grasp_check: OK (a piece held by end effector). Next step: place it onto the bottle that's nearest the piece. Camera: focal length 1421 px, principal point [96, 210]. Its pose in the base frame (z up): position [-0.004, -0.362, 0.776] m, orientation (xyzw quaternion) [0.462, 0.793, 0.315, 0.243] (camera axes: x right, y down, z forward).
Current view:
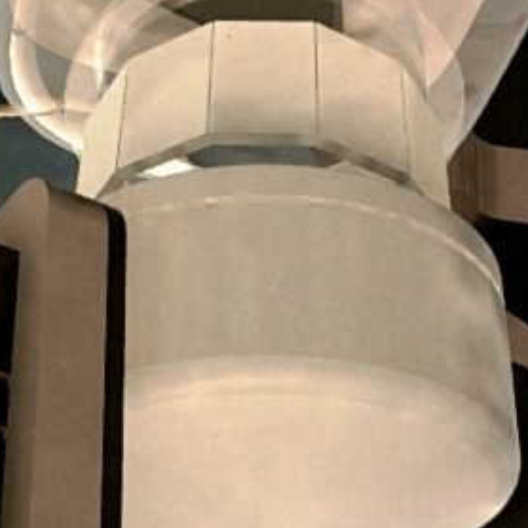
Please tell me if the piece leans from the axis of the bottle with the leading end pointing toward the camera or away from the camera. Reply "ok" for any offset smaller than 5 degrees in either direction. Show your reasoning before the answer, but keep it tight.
If it were straight, the piece would be seen about 50° from end-on
It's seen about 60° from end-on
Its rear end leans 60 - 50 = 10° away from the camera, so its leading end points toward the camera
So: toward
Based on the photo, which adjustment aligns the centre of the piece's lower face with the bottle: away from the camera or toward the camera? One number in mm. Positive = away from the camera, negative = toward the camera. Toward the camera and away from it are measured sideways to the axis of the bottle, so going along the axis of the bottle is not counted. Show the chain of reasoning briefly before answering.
Leading end at [258, 298], bottle at [259, 269]
Gap along the axis ≈ 6.3 mm
Pushed straight on, it lands at [259, 245]
Its miss has a component of 24.0 px toward the camera
Scale that way ≈ 7.37 px/mm
Offset = 24.0 / 7.37 = 3.3 mm
So: +3.3
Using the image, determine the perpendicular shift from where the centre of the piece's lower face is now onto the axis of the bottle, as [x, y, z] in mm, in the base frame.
[2.8, 1.7, 0.0]
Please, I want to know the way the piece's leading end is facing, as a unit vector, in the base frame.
[-0.13, -0.12, -0.98]
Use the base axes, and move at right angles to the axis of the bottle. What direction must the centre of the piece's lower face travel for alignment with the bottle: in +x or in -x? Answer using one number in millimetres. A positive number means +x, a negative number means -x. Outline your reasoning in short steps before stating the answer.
Move right ≈ 0.0 mm, along [-0.52, 0.86, 0.00]
Move away from the camera ≈ 3.3 mm, along [0.86, 0.52, 0.00]
x: 0.0 × -0.52 + 3.3 × 0.86 = 2.8 mm
So: +2.8
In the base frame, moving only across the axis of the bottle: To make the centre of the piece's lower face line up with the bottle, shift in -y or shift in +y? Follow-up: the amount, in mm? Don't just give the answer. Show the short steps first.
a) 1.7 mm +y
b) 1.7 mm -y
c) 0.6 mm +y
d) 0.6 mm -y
Move right ≈ 0.0 mm, along [-0.52, 0.86, 0.00]
Move away from the camera ≈ 3.3 mm, along [0.86, 0.52, 0.00]
y: 0.0 × 0.86 + 3.3 × 0.52 = 1.7 mm
So: a
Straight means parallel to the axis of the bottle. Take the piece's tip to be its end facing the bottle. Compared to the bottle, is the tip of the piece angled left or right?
Left.
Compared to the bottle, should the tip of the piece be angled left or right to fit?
Right.
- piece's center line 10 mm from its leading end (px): [260, 403]
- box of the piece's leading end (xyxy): [25, 161, 500, 402]
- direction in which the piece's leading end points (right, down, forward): [0.05, -0.83, 0.55]
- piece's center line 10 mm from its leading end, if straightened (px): [256, 392]
